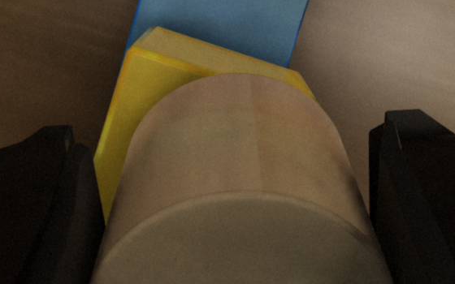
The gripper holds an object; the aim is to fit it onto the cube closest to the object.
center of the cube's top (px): [196, 172]
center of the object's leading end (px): [236, 173]
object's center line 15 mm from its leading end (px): [238, 237]
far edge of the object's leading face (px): [232, 263]
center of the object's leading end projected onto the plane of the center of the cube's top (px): [235, 164]
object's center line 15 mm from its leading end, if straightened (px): [239, 216]
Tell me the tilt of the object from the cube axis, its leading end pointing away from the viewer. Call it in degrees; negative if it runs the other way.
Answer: -10
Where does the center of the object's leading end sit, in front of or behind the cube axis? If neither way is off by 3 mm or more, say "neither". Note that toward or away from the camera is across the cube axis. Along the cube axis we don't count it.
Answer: neither
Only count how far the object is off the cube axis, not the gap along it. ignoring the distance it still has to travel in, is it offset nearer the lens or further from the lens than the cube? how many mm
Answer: nearer the lens, 1 mm
